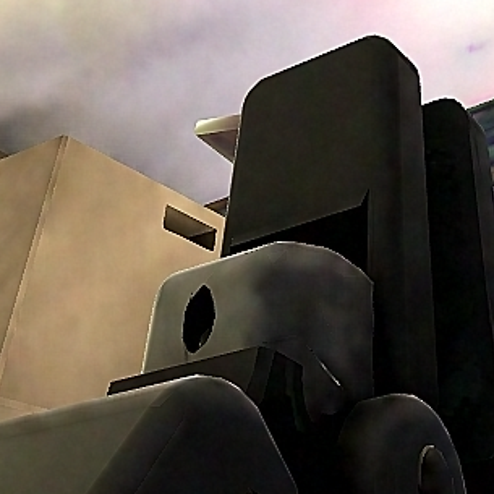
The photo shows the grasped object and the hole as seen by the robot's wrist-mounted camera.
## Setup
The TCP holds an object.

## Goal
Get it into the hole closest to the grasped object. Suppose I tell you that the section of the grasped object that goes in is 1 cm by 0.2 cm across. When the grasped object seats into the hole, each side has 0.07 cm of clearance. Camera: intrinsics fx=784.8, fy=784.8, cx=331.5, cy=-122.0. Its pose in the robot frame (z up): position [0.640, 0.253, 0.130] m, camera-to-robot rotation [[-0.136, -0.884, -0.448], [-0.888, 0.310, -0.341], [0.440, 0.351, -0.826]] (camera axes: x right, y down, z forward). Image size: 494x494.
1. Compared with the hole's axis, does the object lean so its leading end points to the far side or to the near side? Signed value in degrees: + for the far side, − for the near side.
3
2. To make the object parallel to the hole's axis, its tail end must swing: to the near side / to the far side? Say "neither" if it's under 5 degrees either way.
neither
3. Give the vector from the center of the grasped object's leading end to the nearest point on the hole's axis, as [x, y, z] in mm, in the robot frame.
[-12.2, -5.0, 3.0]
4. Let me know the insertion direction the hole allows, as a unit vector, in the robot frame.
[-0.43, 0.70, -0.57]
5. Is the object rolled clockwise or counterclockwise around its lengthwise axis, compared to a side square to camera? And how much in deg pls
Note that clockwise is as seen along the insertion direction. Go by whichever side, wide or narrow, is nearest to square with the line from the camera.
33 degrees clockwise
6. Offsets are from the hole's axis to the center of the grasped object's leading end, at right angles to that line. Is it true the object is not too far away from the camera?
Yes
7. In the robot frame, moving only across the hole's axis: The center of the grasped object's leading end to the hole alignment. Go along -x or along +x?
-x
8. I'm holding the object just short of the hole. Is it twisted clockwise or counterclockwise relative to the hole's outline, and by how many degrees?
Clockwise, 5 degrees.
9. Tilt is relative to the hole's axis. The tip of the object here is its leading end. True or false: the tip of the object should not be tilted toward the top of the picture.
True
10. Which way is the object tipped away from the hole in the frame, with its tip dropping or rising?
rising
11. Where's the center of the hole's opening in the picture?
(190, 228)
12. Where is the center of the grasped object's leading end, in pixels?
(217, 145)
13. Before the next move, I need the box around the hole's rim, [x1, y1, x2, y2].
[162, 204, 216, 252]
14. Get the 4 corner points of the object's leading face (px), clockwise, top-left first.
(197, 121), (241, 155), (237, 169), (193, 134)
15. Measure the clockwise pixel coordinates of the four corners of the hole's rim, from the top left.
(166, 204), (216, 229), (213, 252), (162, 227)
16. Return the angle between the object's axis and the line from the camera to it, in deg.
48
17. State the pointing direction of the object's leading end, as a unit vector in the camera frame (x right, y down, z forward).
[-0.82, 0.28, 0.50]
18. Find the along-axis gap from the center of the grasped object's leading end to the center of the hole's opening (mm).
16
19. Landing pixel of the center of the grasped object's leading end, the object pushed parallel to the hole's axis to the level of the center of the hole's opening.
(134, 173)
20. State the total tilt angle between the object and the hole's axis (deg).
8
